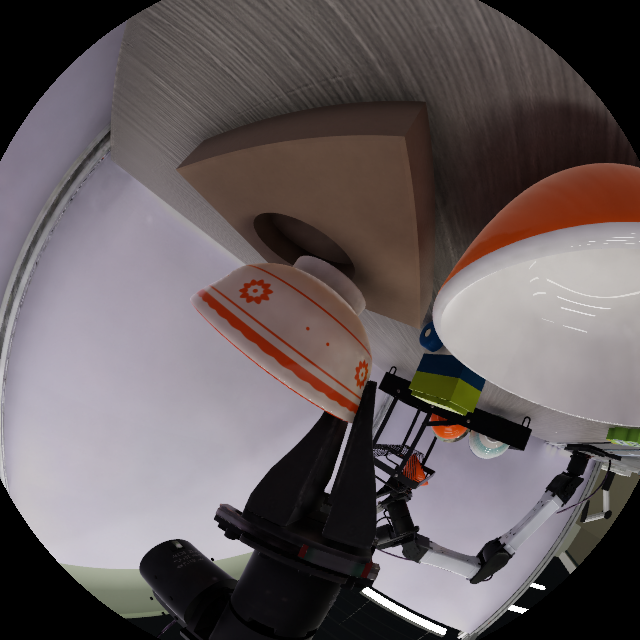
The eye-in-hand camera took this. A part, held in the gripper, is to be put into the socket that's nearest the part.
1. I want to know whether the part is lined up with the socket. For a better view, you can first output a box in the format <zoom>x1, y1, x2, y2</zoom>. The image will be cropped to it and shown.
<zoom>180, 180, 440, 440</zoom>
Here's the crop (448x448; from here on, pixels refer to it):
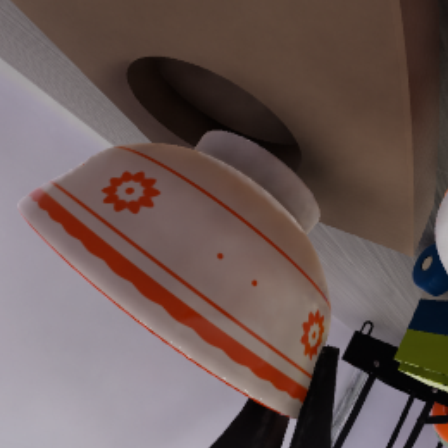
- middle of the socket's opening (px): (210,122)
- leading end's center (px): (260,178)
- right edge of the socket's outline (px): (296,171)
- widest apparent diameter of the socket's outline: 199 px
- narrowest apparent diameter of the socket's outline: 75 px
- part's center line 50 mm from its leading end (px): (174,292)
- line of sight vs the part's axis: 71°
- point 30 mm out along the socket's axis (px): (169,193)
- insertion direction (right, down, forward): [0.46, -0.87, 0.16]
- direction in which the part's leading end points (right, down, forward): [0.58, -0.79, 0.19]
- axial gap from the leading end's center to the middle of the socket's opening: 9.4 mm
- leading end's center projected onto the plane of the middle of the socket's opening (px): (272,156)
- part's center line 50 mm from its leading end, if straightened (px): (193,304)
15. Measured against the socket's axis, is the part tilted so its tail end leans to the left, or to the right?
left
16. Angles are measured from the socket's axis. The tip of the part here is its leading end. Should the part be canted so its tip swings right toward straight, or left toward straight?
Left
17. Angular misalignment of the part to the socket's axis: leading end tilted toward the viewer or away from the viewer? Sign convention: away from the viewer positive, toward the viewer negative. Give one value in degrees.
1
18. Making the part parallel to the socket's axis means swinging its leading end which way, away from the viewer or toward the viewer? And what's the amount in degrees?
toward, 1°
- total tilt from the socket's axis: 9°
